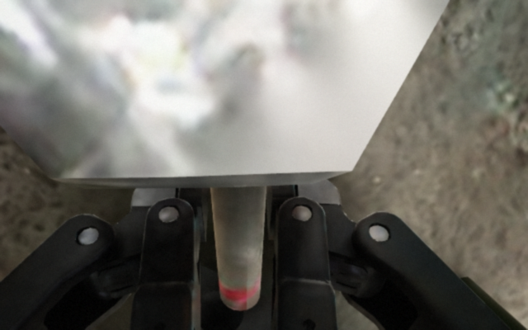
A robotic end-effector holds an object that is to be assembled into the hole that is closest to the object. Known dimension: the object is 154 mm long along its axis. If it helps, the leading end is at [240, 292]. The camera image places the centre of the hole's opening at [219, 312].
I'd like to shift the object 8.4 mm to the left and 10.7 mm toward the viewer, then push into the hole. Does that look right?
No. Tilt the object's rear end 6° to the right, pivoting on its leading end. Then make that move, and push it straight in.
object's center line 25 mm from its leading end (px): [238, 262]
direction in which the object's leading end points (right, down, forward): [-0.02, 0.74, 0.68]
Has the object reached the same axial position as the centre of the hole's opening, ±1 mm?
yes
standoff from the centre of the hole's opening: 1.0 mm
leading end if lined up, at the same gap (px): [219, 310]
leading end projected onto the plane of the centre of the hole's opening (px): [239, 293]
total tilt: 6°
